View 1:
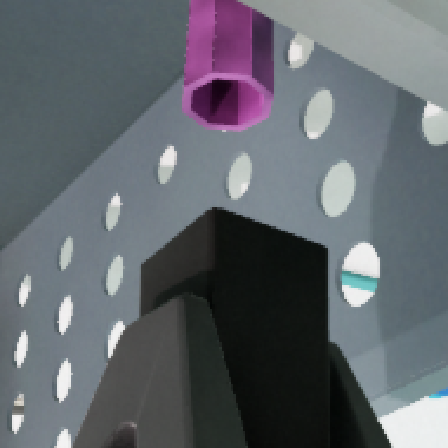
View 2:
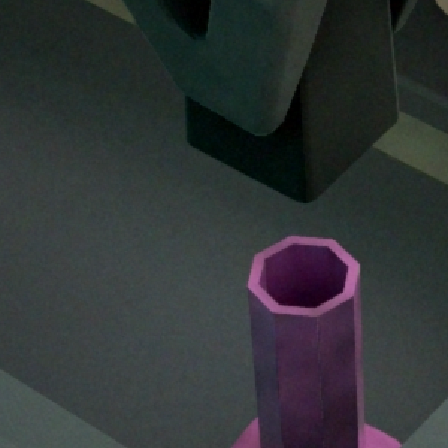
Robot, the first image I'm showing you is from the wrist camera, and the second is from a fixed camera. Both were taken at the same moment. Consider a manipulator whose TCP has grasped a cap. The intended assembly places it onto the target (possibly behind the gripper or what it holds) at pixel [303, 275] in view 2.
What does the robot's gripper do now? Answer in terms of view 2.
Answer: Shift the cap 1.6 mm away from the camera. Then push it straight on.
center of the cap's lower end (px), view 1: (233, 258)
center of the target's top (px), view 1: (227, 102)
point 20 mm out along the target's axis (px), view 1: (223, 209)
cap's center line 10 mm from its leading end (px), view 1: (233, 325)
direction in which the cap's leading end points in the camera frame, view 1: [-0.04, -0.76, 0.64]
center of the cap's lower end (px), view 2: (293, 128)
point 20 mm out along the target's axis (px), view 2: (297, 165)
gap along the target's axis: 27.9 mm
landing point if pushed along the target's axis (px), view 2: (302, 284)
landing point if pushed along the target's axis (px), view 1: (237, 103)
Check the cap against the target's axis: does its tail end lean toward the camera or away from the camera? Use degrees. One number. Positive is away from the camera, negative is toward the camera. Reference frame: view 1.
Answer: 0
